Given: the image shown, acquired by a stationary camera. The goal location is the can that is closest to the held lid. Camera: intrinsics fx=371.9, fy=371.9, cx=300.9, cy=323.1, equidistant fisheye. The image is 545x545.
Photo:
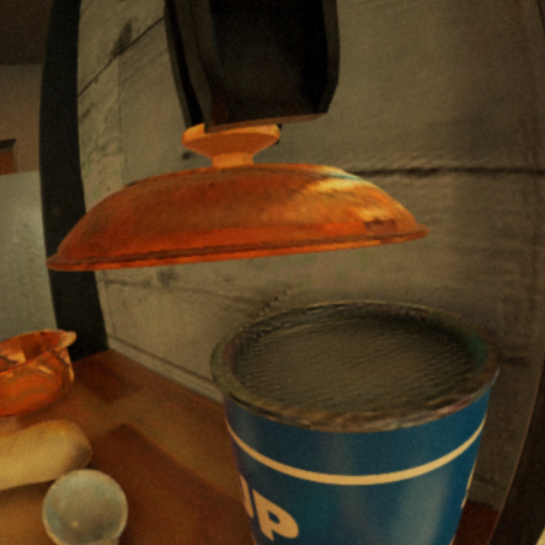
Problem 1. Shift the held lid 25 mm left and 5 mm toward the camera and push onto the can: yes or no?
No. That move goes the wrong way. Move the held lid 25 mm right and 5 mm toward the camera. Then guide it straight on.
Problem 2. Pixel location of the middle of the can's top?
[354, 338]
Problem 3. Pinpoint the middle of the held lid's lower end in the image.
[236, 234]
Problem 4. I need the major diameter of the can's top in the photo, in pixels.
291
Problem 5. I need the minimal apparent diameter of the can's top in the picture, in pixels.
121
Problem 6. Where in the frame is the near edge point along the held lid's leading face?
[186, 264]
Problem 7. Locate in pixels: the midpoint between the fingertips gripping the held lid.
[254, 141]
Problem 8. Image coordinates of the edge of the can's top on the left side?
[210, 349]
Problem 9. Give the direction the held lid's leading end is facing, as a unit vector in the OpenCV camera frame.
[0.04, 0.95, 0.32]
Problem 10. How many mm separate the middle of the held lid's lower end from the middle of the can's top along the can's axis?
26 mm
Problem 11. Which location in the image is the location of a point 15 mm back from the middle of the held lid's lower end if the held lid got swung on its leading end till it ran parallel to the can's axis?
[230, 168]
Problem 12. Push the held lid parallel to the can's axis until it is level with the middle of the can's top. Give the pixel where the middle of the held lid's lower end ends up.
[248, 339]
